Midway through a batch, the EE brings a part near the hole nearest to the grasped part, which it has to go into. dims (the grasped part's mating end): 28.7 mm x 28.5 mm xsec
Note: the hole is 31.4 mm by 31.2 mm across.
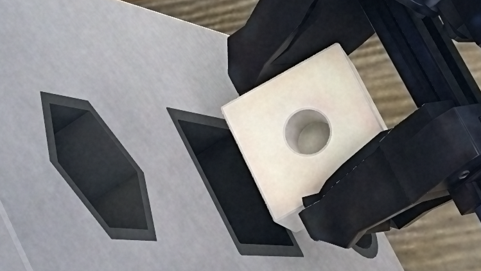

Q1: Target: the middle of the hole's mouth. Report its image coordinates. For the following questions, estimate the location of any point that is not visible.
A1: (237, 184)
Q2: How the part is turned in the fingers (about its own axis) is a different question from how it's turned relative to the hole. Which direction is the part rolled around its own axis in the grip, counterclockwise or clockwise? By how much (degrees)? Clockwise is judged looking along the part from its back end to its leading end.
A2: counterclockwise, 6°
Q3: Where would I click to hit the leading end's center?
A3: (256, 172)
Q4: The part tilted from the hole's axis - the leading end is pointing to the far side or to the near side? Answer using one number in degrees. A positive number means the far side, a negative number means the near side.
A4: -12
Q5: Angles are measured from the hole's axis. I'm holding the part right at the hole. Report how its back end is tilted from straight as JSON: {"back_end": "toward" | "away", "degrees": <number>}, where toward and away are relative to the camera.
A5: {"back_end": "away", "degrees": 12}
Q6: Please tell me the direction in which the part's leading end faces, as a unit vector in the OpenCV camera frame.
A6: [-0.88, 0.47, 0.02]
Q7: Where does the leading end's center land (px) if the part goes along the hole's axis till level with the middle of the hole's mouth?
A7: (237, 185)
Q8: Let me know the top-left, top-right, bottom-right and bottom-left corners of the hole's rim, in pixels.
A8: (176, 119), (234, 130), (294, 246), (239, 243)
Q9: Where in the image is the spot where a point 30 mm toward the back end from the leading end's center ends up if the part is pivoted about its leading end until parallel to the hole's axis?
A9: (365, 103)
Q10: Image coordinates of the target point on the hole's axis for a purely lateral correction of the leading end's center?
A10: (256, 171)
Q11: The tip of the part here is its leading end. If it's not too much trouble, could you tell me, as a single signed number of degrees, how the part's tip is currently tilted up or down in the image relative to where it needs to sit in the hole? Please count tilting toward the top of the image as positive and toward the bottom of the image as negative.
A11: +4°
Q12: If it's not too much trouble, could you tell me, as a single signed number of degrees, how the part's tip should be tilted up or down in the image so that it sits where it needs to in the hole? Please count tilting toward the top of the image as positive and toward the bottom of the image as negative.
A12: -4°
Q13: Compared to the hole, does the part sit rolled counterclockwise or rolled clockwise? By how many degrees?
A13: counterclockwise, 4°
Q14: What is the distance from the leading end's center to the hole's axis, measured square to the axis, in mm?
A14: 0.3 mm
